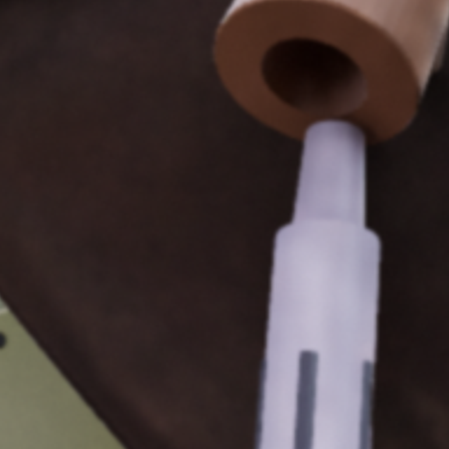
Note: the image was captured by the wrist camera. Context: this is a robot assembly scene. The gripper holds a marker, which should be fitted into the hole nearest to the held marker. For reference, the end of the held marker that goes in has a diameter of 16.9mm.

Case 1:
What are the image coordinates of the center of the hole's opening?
(313, 79)
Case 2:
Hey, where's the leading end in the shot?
(335, 135)
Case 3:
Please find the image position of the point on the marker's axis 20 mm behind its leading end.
(327, 240)
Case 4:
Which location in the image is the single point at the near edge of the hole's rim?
(327, 43)
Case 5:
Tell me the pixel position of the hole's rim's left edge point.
(261, 59)
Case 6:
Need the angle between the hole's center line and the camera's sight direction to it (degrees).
49
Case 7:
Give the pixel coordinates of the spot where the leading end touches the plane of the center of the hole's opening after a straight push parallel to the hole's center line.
(338, 128)
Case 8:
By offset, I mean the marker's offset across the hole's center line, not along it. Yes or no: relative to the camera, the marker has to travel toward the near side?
Yes
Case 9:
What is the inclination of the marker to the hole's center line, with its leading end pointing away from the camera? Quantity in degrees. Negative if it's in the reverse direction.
-6
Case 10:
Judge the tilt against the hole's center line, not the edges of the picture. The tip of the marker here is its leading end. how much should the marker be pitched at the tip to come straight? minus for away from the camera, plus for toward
-6°
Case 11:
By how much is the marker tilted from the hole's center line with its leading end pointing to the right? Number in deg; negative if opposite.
-15
